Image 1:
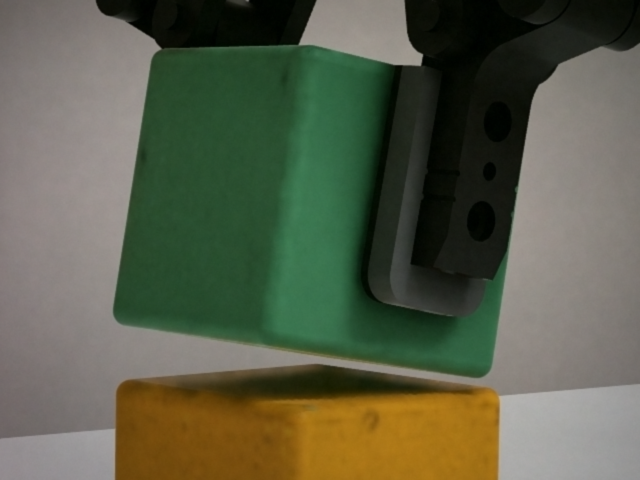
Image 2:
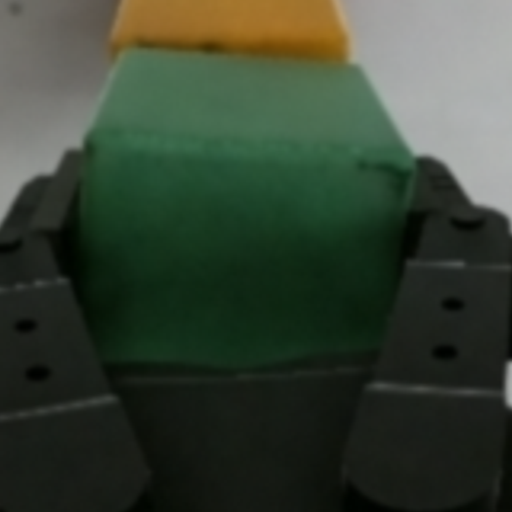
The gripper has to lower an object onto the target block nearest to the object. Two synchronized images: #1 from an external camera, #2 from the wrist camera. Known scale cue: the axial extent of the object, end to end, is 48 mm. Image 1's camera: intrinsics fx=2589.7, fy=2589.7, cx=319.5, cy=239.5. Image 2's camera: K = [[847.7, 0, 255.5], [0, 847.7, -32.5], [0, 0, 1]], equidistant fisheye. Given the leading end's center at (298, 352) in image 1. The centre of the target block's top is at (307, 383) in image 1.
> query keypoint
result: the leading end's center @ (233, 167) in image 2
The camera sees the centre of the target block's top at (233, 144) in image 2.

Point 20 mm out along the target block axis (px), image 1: (309, 264)
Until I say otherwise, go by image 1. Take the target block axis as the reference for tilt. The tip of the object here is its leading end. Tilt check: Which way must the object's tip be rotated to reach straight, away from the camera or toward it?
The tip must be rotated 7° away from the camera.
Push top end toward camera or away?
toward
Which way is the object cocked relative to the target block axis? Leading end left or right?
Left
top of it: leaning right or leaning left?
right
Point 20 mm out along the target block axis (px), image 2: (235, 201)
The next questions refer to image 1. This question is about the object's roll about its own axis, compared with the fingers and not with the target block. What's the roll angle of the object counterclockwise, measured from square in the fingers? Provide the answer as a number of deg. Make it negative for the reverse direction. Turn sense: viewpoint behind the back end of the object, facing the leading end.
-7
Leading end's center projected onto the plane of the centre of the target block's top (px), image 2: (233, 153)
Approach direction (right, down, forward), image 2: [-0.04, -0.34, 0.94]
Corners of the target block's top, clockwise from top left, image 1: (112, 378), (317, 361), (503, 387), (296, 408)
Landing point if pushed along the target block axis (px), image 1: (297, 383)
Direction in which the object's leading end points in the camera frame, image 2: [-0.04, -0.17, 0.98]
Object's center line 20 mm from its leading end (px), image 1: (315, 234)
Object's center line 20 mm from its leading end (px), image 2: (235, 212)
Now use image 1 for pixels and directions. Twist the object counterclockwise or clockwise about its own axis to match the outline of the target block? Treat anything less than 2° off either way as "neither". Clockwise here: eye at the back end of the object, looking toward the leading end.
Counterclockwise
